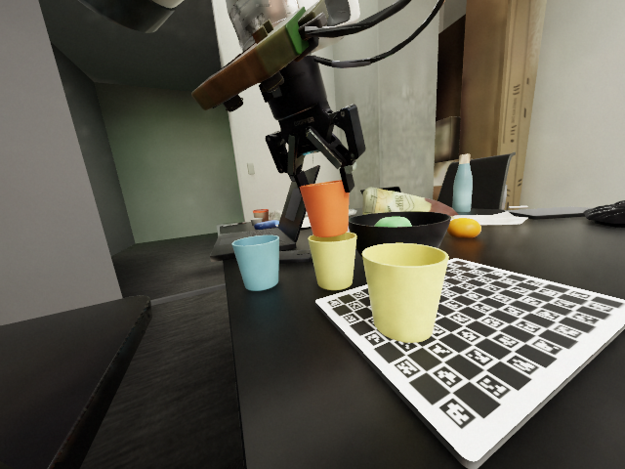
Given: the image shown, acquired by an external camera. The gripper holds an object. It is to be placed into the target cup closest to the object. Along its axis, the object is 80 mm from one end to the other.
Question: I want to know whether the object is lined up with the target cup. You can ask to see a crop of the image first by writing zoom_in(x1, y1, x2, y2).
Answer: zoom_in(280, 150, 380, 250)
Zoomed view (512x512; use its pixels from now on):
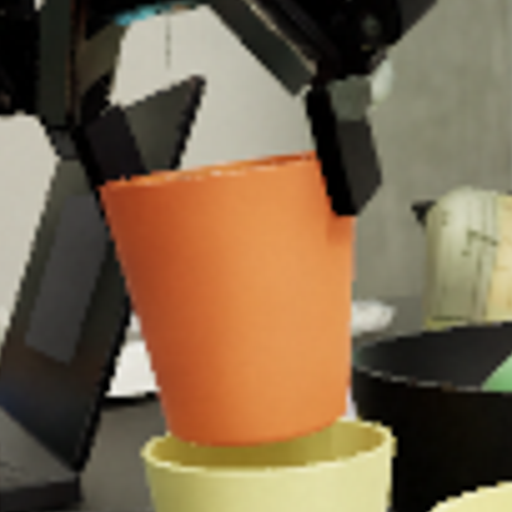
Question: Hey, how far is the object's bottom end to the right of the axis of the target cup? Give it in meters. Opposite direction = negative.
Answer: -0.0023
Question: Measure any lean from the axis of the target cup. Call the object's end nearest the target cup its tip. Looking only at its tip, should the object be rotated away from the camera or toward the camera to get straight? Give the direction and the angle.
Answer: Toward the camera, 4°
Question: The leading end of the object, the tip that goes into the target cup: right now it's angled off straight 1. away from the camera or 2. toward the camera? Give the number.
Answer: 1
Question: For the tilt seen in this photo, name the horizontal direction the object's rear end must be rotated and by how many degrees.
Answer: Right, 3°
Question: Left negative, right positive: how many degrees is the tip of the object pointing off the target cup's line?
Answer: 3°
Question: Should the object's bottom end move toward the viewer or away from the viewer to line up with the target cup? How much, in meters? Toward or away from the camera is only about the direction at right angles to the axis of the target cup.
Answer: Hard to tell from this view: probably between 0.0310 m toward and 0.0010 m toward. I'd look again from closer, or from another side.
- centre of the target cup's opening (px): (266, 441)
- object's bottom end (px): (257, 421)
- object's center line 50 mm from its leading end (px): (238, 266)
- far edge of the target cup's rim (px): (264, 418)
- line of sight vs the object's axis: 75 degrees
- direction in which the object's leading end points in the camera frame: [0.14, 0.95, 0.26]
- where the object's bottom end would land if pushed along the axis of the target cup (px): (258, 434)
